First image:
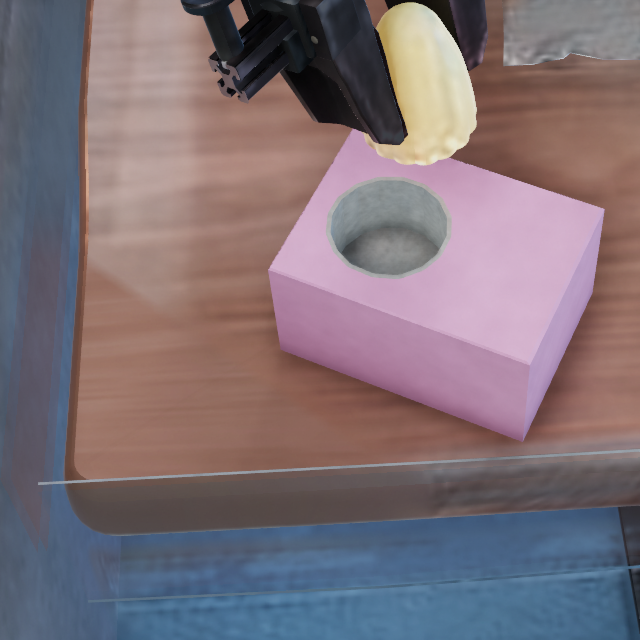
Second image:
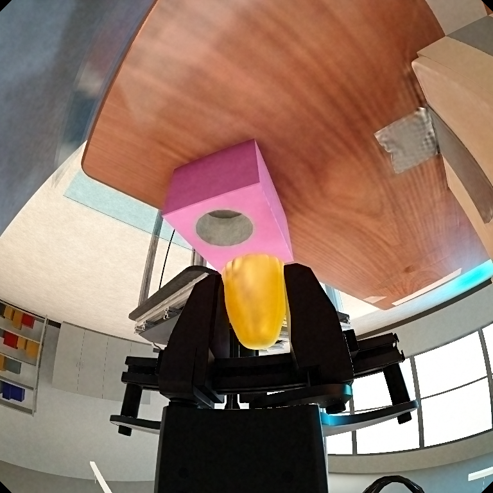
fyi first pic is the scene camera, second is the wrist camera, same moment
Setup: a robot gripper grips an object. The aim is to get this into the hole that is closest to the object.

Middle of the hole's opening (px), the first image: (388, 226)
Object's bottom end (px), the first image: (418, 123)
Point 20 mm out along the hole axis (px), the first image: (386, 181)
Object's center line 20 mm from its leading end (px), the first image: (413, 67)
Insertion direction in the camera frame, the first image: [0.06, 0.55, 0.83]
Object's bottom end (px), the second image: (253, 272)
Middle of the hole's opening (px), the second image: (224, 229)
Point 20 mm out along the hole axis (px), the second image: (223, 260)
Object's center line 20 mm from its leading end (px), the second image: (256, 310)
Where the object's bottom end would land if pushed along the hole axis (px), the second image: (250, 225)
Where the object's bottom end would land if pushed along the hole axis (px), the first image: (419, 190)
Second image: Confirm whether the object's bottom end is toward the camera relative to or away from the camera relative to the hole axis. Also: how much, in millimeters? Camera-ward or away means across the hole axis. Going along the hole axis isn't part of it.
3 mm toward
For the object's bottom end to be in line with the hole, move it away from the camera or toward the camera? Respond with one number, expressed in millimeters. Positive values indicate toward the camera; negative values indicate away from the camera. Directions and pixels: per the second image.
-3
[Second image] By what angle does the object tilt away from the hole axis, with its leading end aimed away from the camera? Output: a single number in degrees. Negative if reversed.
5
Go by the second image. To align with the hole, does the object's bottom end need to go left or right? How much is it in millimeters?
15 mm left
